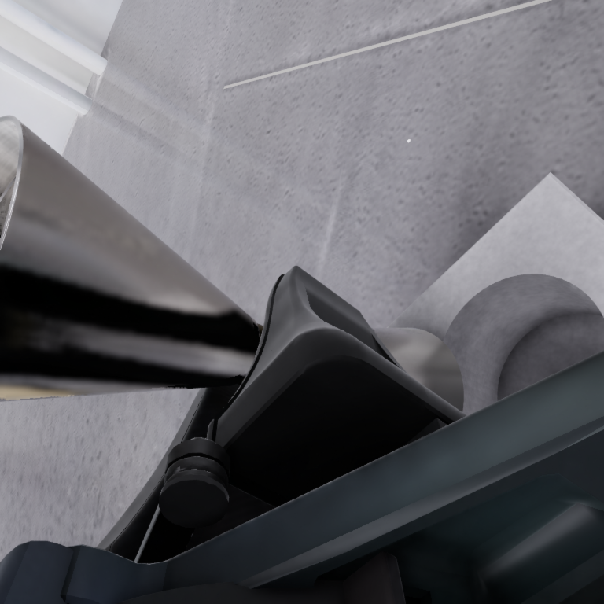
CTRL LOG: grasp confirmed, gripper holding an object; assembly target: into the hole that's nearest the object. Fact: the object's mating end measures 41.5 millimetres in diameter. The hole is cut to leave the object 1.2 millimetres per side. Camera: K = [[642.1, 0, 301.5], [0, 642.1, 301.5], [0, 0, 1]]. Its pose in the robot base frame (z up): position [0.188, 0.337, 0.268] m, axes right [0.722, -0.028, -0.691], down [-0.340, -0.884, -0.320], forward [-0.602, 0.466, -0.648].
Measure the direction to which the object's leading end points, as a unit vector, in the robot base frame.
[0.01, 0.02, -1.00]
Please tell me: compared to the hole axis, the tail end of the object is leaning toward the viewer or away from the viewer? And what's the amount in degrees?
0°
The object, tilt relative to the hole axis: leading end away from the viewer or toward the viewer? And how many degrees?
0°
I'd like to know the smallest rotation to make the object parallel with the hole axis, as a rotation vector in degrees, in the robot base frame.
[-1, 1, 0]
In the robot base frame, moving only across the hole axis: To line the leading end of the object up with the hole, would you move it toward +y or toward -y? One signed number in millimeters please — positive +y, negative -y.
3
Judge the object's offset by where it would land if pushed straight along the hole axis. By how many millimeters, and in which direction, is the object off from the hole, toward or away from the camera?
26 mm away from the camera
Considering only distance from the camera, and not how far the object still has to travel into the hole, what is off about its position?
It is too far from the camera
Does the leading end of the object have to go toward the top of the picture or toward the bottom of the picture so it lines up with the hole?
Up
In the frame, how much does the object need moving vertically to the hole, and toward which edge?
22 mm, toward the top edge
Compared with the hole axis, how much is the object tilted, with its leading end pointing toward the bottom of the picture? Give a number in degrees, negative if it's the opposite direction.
-1
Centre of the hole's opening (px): [516, 359]
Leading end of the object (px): [396, 402]
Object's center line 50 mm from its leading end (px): [256, 356]
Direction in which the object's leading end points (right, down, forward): [0.70, 0.30, 0.65]
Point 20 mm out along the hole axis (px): [473, 335]
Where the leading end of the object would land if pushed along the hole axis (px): [401, 404]
